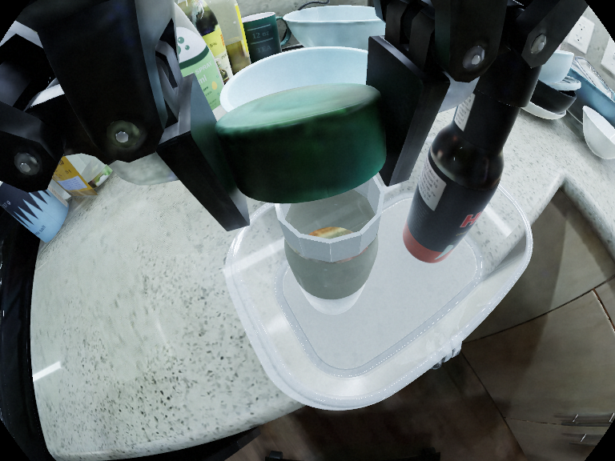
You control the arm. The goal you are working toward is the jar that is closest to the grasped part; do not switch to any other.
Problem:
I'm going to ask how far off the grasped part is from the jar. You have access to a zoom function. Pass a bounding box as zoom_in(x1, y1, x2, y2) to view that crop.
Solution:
zoom_in(200, 30, 490, 320)
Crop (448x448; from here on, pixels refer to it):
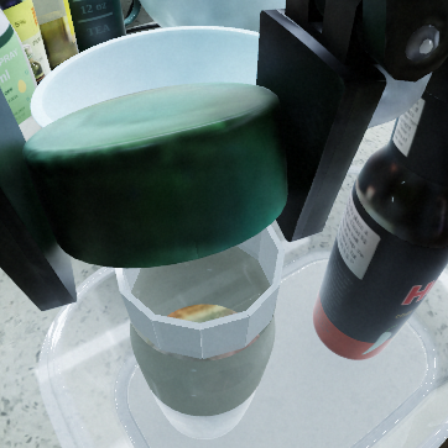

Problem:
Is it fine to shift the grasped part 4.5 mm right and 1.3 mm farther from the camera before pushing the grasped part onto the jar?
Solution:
Not yet. Swing the grasped part's back end 4° right and 16° closer to the camera, pivoting on its leading end. Then make that move, and slide it straight on.

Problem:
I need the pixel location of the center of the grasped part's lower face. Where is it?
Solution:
(169, 201)

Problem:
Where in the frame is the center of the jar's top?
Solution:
(198, 252)

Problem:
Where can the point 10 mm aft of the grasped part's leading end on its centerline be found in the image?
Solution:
(157, 148)

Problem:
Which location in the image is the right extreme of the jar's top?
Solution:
(283, 245)

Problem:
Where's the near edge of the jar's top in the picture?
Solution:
(208, 329)

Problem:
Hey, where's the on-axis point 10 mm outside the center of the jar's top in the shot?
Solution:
(196, 219)

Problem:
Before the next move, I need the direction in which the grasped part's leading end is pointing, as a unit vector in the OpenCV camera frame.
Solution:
[0.19, 0.72, 0.66]

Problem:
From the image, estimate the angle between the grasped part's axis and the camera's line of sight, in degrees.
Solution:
64

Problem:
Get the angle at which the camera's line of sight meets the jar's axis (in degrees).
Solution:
40

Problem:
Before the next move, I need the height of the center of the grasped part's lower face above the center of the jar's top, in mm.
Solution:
16.7

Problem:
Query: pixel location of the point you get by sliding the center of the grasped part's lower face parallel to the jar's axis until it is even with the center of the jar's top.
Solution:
(177, 259)

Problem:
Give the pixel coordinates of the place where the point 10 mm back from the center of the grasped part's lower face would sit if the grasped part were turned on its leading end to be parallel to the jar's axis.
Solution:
(162, 155)
